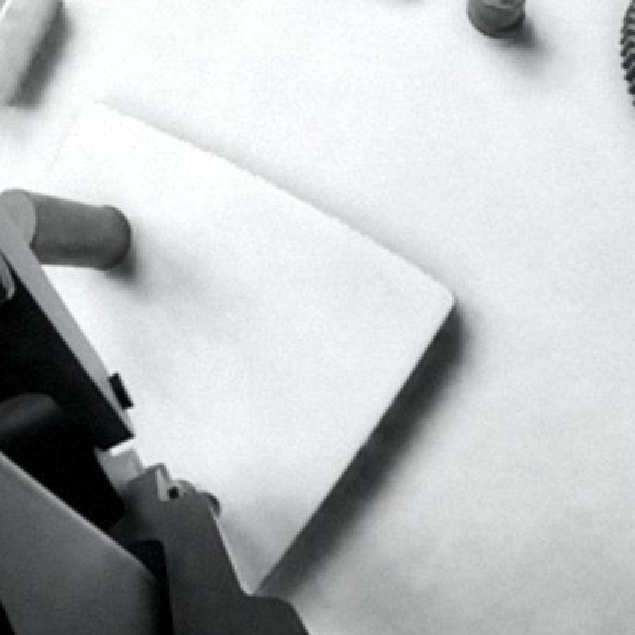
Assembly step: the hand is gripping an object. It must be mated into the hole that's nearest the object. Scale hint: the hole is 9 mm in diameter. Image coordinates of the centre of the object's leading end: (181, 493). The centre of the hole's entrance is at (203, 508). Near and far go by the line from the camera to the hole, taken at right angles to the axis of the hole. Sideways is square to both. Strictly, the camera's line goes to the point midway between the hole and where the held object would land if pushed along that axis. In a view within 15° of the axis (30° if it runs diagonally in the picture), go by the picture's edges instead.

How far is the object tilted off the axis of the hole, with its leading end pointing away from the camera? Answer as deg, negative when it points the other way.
5
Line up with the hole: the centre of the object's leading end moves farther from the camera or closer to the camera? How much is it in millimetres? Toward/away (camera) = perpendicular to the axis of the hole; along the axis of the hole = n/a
closer, 1.7 mm
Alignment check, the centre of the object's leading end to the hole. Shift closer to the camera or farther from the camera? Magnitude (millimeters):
closer, 1.7 mm
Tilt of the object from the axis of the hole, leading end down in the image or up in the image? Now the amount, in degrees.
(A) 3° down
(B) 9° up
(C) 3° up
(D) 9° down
B
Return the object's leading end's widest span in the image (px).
34 px
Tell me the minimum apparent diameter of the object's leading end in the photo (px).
30 px
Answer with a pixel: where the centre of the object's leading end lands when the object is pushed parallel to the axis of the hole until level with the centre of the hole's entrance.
(184, 491)
